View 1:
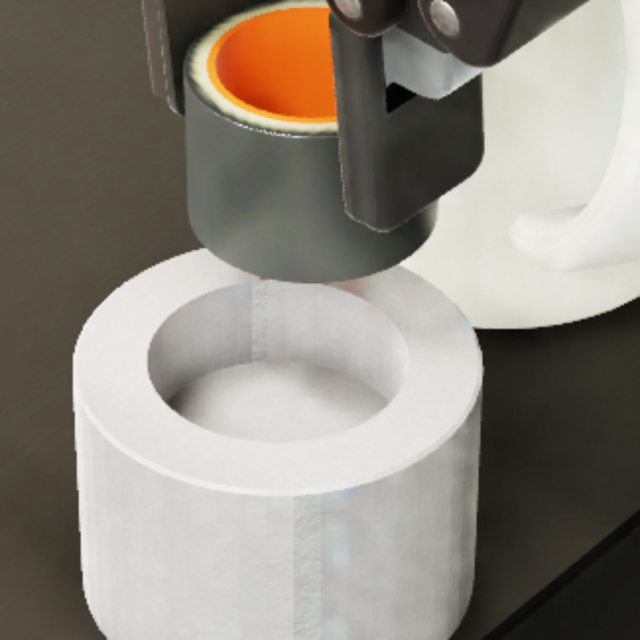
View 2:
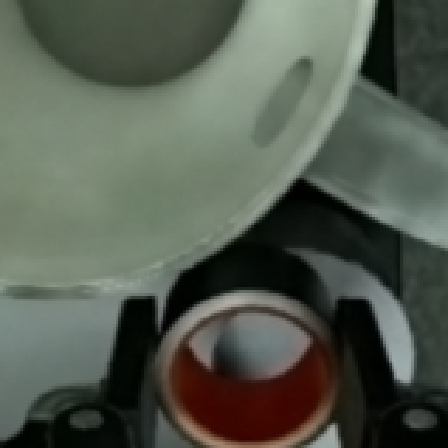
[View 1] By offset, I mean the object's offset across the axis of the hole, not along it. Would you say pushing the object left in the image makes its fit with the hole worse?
No

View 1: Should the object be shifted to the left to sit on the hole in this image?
Yes

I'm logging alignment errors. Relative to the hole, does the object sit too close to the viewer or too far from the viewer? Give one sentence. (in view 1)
It sits too far from the viewer.
